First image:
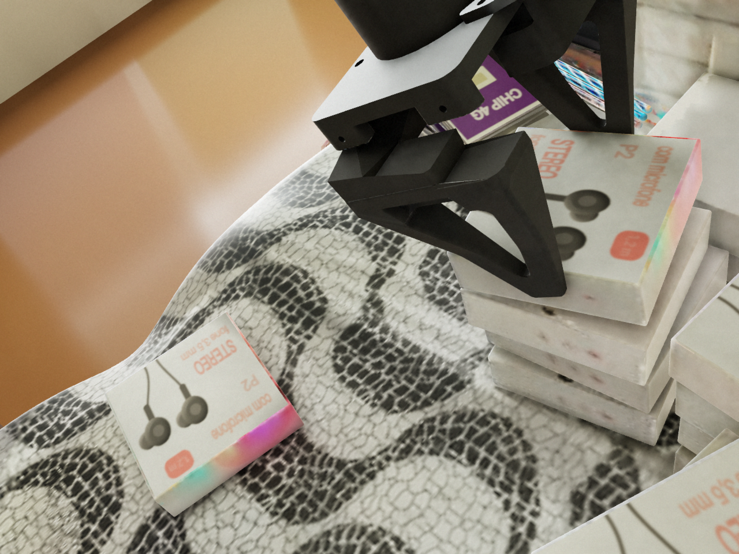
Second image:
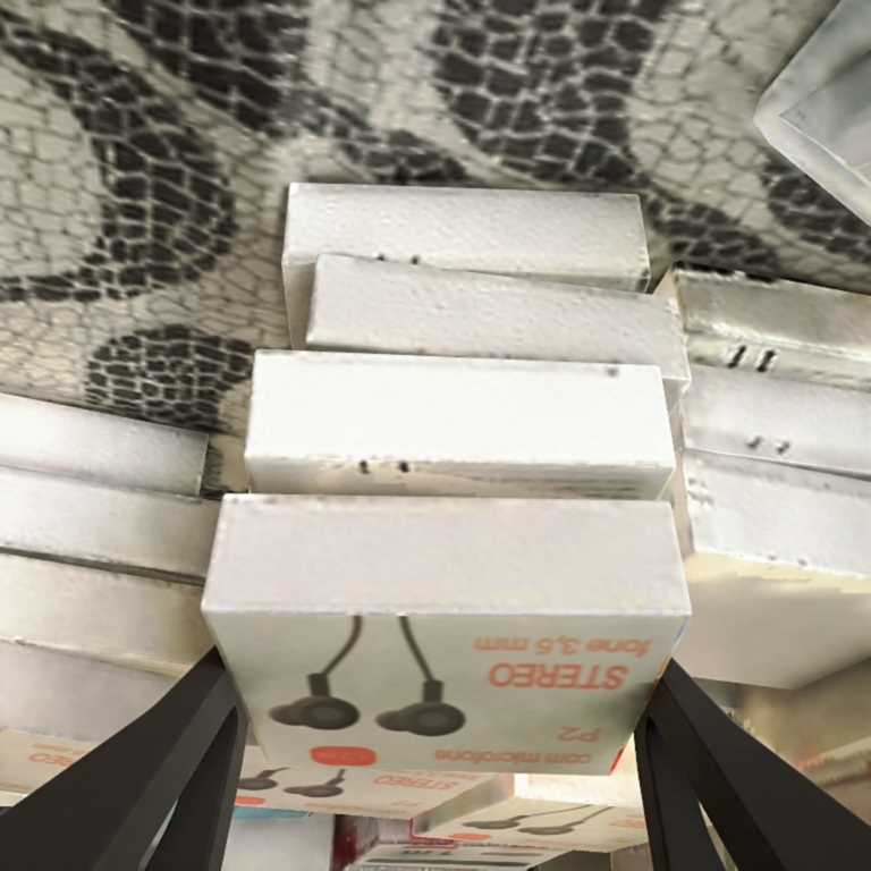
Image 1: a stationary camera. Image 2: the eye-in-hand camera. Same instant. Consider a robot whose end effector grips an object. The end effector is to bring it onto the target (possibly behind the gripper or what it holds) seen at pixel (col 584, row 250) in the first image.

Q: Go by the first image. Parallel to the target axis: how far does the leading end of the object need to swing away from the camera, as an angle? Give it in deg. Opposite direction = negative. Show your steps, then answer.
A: Leading end at (580, 235)
20 mm back along its center line: (572, 200)
If it were straight, that would be at (577, 200)
The difference has a component of 0.7 px further from the camera
At about 1.85 px/mm, that's 0.7 / 1.85 = 0.4 mm
Its back end leans asin(0.4 / 20) = 1° that way, so its leading end points nearer to the camera
Answer: 1
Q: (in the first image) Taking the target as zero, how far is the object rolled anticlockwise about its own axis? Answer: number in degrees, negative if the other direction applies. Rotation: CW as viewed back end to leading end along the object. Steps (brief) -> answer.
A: Across its leading end, its midline runs from (495, 224) to (676, 249)
Matched to the target, that would run from (498, 220) to (675, 253)
So it's rolled about 3° anticlockwise
Answer: 3
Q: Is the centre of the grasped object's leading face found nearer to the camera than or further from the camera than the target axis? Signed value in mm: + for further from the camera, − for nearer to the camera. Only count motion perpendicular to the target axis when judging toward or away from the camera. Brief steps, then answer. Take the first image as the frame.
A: The first image: leading end at (580, 235), target at (584, 250)
The second image: leading end at (442, 599), target at (445, 560)
Let g be the gap along the axis, d the offset away from the first image's camera, and s the offset to the right in the first image
s ≈ -1.2 mm
In the first image it looks 5.9 mm out along the axis: 0.66 g + 0.75 d = 5.9
In the second image it looks 7.8 mm out along the axis: 0.91 g - 0.15 d + 0.39 s = 7.8
Solving: g = 9.1 mm, d = -0.1 mm
Answer: -0.1
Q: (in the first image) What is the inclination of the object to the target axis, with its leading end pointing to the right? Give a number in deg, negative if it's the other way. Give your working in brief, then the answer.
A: Leading end at (580, 235)
20 mm back along its center line: (572, 200)
If it were straight, that would be at (577, 200)
The difference has a component of 5.4 px to the left
At about 2.72 px/mm, that's 5.4 / 2.72 = 2.0 mm
Its back end leans asin(2.0 / 20) = 6° that way, so its leading end points to the right
Answer: 6
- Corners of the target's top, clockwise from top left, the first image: (535, 171), (711, 209), (645, 348), (459, 289)
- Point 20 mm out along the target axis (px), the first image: (582, 216)
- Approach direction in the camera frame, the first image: [0.25, 0.64, 0.73]
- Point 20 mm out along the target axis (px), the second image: (445, 655)
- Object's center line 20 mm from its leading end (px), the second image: (440, 696)
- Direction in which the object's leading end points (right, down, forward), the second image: [0.02, -0.78, 0.62]
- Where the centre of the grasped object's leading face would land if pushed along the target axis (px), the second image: (442, 557)
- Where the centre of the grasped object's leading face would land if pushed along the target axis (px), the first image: (581, 250)
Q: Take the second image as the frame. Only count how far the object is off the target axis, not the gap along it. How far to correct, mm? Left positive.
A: -0.6 mm
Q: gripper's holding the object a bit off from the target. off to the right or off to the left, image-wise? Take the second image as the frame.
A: to the left
